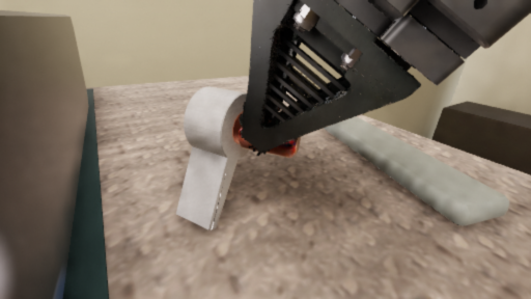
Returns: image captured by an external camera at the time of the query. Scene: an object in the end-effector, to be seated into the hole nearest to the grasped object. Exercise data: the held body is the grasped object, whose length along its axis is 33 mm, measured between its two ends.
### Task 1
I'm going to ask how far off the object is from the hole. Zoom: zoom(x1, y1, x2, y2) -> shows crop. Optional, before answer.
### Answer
zoom(210, 90, 320, 200)
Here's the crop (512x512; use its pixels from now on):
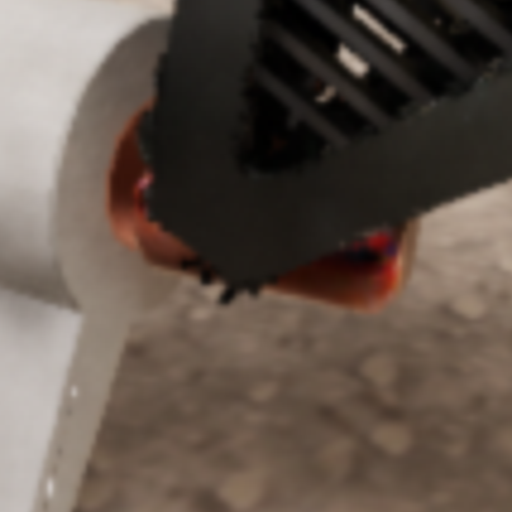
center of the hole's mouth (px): (151, 174)
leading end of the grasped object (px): (151, 204)
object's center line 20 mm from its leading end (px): (302, 235)
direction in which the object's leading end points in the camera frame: [-0.93, -0.20, 0.29]
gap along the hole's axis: 0.9 mm
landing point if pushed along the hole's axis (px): (145, 203)
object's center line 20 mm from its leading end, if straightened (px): (293, 242)

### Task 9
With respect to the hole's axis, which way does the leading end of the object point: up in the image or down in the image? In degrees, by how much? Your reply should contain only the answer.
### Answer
3° down

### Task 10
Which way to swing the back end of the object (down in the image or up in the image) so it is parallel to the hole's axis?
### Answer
down

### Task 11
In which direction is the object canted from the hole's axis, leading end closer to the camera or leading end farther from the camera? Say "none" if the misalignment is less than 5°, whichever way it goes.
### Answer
closer
